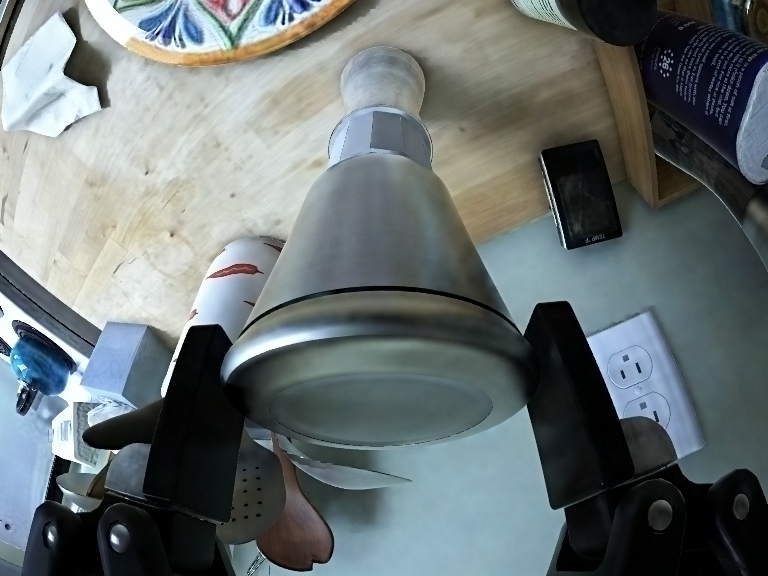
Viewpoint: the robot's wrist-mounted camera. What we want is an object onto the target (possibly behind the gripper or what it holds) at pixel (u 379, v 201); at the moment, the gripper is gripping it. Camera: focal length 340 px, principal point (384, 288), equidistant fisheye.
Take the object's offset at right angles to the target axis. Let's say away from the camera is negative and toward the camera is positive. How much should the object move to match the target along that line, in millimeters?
-4 mm
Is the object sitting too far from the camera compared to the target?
No
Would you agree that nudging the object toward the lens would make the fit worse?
Yes
